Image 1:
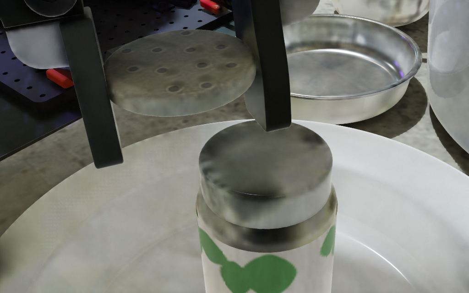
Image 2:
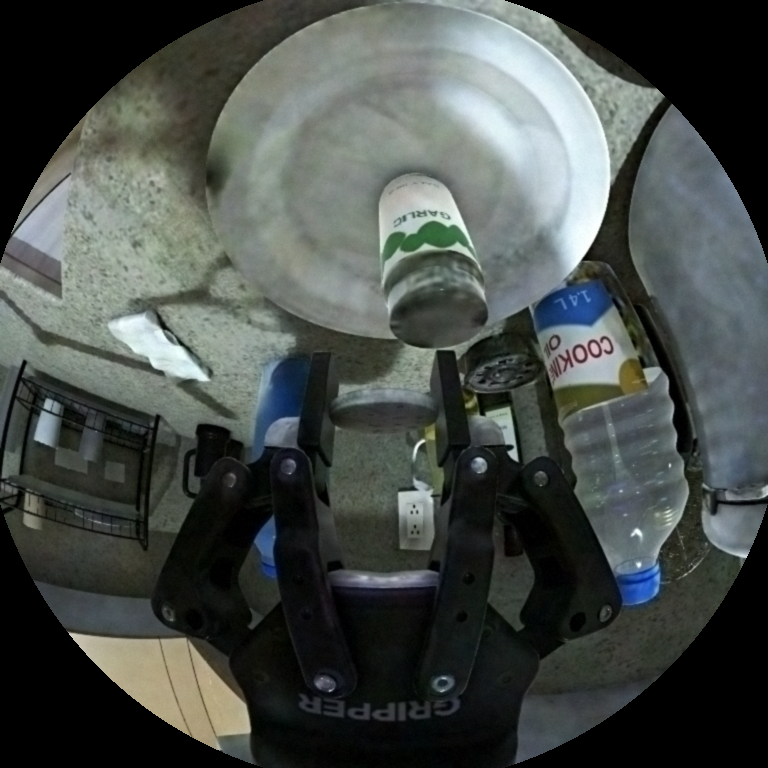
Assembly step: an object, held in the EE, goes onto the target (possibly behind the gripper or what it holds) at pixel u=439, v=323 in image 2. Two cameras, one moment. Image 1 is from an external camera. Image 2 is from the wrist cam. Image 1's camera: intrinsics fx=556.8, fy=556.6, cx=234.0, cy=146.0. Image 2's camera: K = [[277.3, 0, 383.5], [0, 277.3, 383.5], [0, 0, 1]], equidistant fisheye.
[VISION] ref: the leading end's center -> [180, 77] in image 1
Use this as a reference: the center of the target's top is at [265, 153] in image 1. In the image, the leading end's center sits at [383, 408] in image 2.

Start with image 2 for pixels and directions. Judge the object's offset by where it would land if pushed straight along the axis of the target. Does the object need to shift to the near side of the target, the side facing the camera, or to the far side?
near
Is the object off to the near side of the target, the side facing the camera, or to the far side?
far
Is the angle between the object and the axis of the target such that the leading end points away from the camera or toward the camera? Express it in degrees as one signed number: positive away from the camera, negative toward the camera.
0
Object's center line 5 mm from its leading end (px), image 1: [178, 60]
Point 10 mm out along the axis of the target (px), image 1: [264, 126]
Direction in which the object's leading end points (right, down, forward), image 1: [0.06, 0.81, 0.58]
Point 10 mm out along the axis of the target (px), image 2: [443, 344]
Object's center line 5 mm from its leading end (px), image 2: [383, 421]
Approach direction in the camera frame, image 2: [-0.03, -0.91, 0.41]
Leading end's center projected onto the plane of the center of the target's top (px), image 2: [381, 330]
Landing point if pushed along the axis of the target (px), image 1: [192, 177]
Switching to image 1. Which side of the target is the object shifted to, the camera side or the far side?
The camera side, 9.2 mm.
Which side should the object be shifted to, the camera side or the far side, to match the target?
The far side, 9.2 mm.
